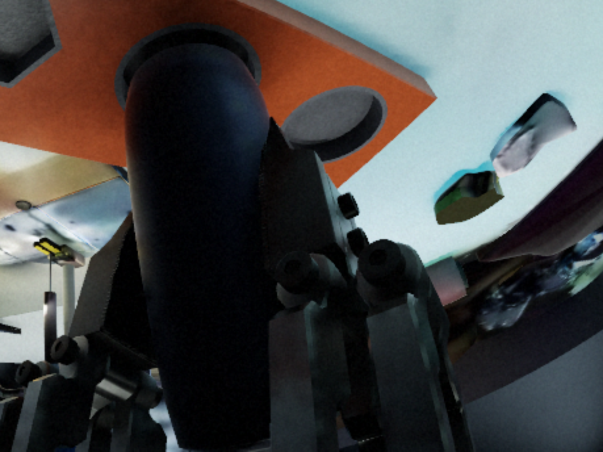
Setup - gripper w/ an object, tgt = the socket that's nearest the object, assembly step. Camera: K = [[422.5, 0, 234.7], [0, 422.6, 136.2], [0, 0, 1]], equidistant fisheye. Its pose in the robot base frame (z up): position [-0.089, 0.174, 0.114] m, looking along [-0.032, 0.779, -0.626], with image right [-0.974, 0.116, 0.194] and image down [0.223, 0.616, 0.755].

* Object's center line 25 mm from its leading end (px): (201, 149)
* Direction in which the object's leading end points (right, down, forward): [-0.19, -0.76, 0.63]
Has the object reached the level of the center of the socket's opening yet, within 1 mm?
Yes
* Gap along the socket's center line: 0.2 mm
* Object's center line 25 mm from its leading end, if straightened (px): (201, 149)
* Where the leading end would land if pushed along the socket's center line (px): (190, 89)
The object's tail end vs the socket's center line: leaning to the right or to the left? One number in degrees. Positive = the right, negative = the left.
0
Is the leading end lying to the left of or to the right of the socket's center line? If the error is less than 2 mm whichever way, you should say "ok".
ok
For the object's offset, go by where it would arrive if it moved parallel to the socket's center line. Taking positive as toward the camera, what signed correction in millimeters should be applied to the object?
+2.3 mm
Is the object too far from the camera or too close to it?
Too far from the camera, by 2.3 mm.
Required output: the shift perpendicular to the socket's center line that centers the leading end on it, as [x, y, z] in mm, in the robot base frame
[0.0, -2.3, 0.0]
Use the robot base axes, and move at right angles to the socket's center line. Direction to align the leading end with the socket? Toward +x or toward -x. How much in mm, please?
0.0 mm
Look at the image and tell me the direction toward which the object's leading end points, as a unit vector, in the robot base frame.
[0.00, 0.00, -1.00]
